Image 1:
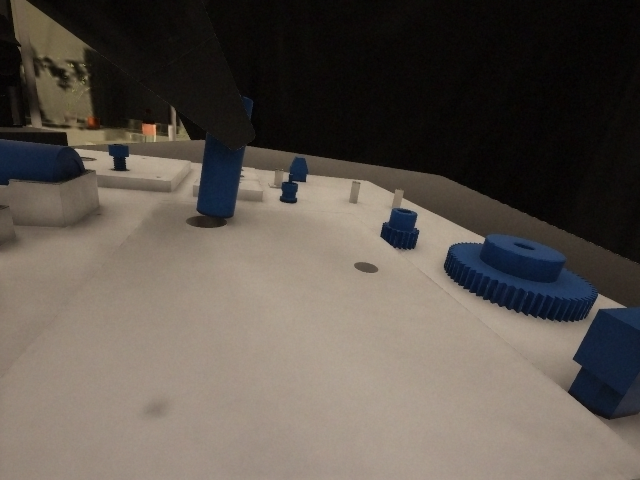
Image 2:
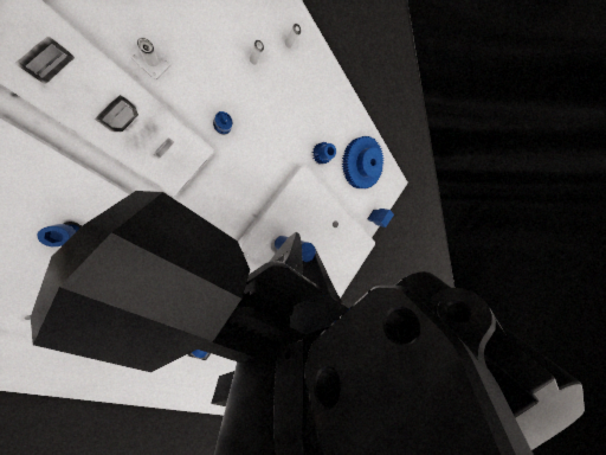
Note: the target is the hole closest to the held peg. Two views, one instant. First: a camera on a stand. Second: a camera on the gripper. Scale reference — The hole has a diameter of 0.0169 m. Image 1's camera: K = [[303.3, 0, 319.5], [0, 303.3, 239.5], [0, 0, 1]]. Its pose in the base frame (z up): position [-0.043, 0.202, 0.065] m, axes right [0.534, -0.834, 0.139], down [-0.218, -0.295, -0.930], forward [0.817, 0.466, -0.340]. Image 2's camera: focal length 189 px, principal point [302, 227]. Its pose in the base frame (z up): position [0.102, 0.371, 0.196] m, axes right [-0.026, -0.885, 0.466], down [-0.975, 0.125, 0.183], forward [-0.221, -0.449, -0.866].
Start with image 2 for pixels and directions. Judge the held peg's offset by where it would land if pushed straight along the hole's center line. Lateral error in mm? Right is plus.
1.7 mm
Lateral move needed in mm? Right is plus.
-1.7 mm
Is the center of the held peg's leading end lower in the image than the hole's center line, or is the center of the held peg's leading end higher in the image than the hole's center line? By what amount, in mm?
higher, 3.0 mm
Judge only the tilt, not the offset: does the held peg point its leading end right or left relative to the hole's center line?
left
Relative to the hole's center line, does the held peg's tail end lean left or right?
right
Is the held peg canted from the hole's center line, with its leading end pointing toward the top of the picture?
no
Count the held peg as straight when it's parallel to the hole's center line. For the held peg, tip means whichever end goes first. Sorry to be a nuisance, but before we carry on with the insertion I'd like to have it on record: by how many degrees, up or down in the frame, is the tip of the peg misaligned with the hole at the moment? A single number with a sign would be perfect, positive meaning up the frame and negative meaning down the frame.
-6°
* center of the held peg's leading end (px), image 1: [215, 213]
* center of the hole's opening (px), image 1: [206, 221]
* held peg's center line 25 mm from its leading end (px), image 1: [224, 156]
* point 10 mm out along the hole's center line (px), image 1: [207, 199]
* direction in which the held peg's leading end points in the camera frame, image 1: [-0.24, 0.93, 0.28]
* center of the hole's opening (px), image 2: [278, 245]
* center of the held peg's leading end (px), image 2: [281, 243]
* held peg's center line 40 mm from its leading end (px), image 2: [301, 250]
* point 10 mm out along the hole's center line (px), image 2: [282, 248]
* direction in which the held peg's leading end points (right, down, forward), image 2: [-0.51, -0.07, 0.86]
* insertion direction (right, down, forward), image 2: [-0.47, -0.18, 0.87]
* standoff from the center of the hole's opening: 3.7 mm
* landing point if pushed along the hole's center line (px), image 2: [280, 242]
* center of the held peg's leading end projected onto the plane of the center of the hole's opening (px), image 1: [215, 221]
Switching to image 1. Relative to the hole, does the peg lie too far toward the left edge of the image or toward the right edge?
It lies too far toward the right edge.
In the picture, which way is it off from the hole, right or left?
right
